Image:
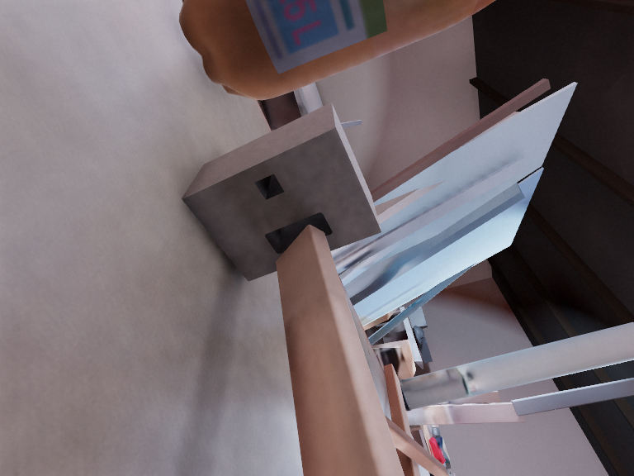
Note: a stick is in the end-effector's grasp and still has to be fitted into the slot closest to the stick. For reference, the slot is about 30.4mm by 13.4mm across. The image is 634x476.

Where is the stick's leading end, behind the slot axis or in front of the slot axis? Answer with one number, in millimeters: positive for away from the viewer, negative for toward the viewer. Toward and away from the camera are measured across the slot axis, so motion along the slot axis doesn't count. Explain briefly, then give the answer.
Leading end at (299, 248), slot at (298, 234)
Gap along the axis ≈ 4.3 mm
Pushed straight in, it lands at (300, 242)
Its miss has a component of 8.4 px away from the viewer
Scale that way ≈ 1.67 px/mm
Offset = 8.4 / 1.67 = 5.0 mm
So: 5.0
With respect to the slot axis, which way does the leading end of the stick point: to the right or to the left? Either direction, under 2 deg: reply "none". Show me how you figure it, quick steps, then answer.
Leading end at (299, 248)
50 mm back along its center line: (318, 334)
If it were straight, that would be at (295, 333)
The difference has a component of 23.9 px to the right
At about 2.77 px/mm, that's 23.9 / 2.77 = 8.6 mm
Its back end leans asin(8.6 / 50) = 10° that way, so its leading end points to the left
So: Left
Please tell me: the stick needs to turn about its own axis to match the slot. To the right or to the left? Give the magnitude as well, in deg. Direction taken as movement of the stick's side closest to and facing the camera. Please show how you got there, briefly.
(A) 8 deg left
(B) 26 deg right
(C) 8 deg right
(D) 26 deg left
Across its leading end, its midline runs from (283, 266) to (317, 228)
Matched to the slot, that would run from (275, 260) to (325, 235)
So it's rolled about 26° to the left
So: B
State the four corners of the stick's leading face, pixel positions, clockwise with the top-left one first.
(308, 223), (325, 232), (291, 270), (275, 262)
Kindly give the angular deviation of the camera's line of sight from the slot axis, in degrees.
36 deg
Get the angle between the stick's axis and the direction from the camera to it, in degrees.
40 deg
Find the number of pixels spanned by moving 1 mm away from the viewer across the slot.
1.7
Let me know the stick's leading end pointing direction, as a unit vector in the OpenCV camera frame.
[-0.18, -0.60, 0.78]
